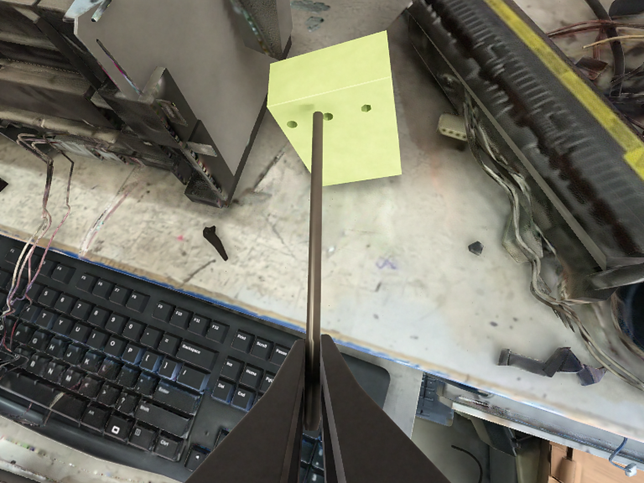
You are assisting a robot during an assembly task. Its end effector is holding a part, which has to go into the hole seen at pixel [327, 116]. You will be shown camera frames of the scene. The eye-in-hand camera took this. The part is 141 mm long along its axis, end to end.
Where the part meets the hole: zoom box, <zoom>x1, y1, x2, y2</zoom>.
<zoom>270, 60, 390, 180</zoom>
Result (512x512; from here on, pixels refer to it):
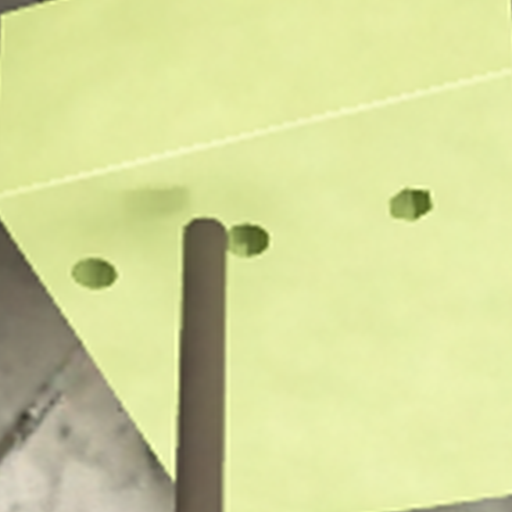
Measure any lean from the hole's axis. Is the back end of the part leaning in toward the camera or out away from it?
toward
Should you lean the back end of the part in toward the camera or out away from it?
away
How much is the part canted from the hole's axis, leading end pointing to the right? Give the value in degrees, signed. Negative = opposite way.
0
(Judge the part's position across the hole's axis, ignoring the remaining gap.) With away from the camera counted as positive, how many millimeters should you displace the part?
9.9 mm
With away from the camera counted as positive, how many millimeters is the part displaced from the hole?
-9.9 mm
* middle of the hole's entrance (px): (246, 240)
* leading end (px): (205, 234)
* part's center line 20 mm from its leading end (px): (202, 365)
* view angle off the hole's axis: 49°
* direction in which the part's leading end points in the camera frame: [0.01, -0.92, 0.38]
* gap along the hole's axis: 7.7 mm
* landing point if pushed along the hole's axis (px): (205, 183)
